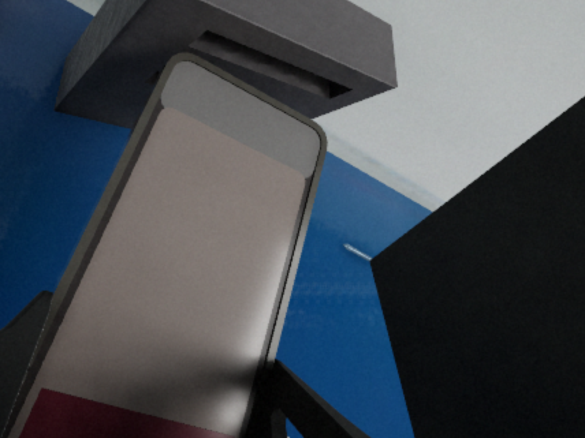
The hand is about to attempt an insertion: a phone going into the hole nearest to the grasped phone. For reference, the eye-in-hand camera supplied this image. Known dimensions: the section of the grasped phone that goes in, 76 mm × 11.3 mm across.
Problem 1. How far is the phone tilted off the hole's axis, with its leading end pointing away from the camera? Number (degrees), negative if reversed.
6
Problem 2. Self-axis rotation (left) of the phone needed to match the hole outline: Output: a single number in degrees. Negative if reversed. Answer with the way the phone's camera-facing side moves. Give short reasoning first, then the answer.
Across its leading end, its midline runs from [181, 55] to [316, 129]
Matched to the hole, that would run from [186, 50] to [308, 131]
So it's rolled about 9° left
=> -9
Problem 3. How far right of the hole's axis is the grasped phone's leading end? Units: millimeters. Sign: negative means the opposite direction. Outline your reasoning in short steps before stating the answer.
Leading end at [252, 94], hole at [277, 69]
Gap along the axis ≈ 12.5 mm
Pushed straight in, it lands at [253, 68]
Its miss has a component of 23.8 px left
Scale that way ≈ 2.31 px/mm
Offset = 23.8 / 2.31 = 10.3 mm
=> -10.3
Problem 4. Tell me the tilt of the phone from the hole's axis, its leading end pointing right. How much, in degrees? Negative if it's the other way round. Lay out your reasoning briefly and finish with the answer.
Leading end at [252, 94]
50 mm back along its center line: [212, 206]
If it were straight, that would be at [247, 215]
The difference has a component of 34.9 px left
At about 2.68 px/mm, that's 34.9 / 2.68 = 13.0 mm
Its rear end leans asin(13.0 / 50) = 15° that way, so its leading end points right
=> 15
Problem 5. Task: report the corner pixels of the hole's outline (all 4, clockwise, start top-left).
[187, 46], [207, 29], [353, 89], [329, 99]
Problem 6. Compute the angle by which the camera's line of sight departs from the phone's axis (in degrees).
62
